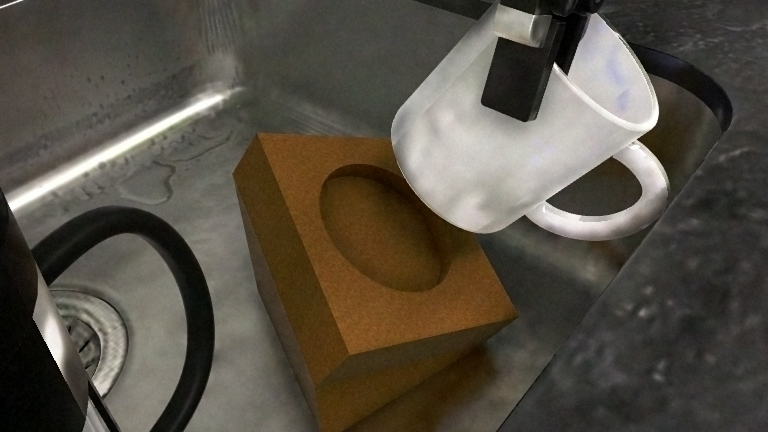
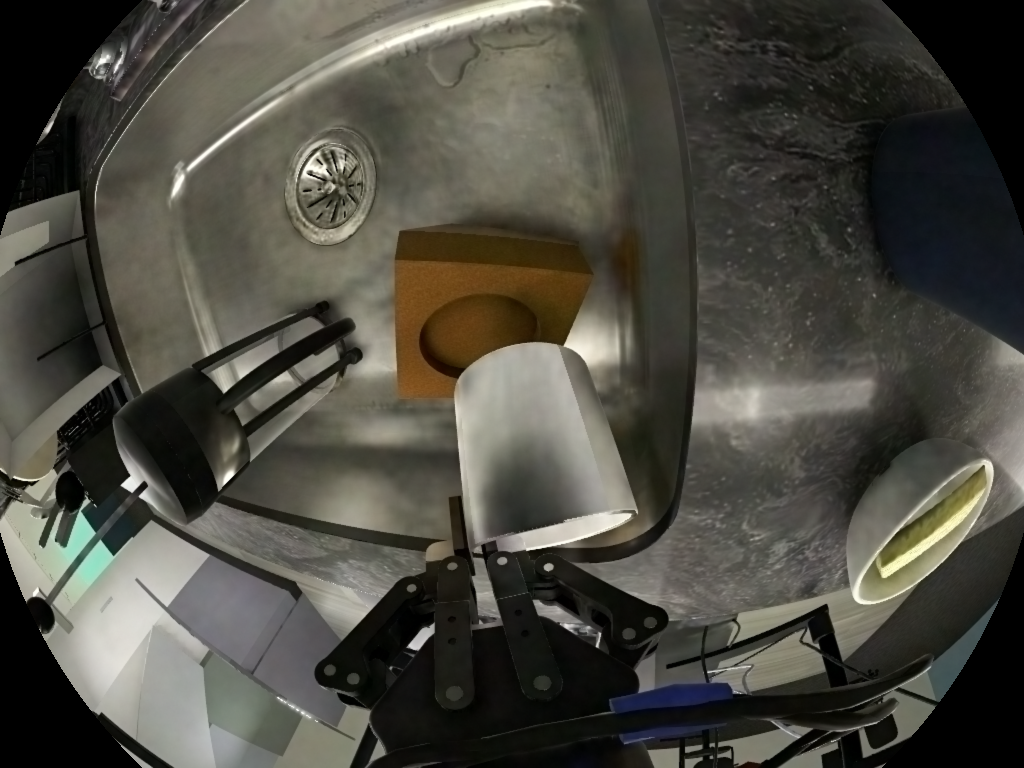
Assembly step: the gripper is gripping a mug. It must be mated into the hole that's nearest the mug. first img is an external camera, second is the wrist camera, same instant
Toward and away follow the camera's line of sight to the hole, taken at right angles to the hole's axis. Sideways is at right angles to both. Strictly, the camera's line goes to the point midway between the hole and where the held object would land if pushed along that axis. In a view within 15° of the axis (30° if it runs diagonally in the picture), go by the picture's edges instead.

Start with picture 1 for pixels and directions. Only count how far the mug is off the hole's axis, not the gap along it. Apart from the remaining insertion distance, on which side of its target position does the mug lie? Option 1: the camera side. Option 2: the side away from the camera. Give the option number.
2
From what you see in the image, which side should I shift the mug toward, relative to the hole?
The left
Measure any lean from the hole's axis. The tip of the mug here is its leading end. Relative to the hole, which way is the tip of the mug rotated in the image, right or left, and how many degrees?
Left, 5 degrees
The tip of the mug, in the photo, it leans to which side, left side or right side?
left
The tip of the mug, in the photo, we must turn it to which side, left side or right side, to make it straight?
right
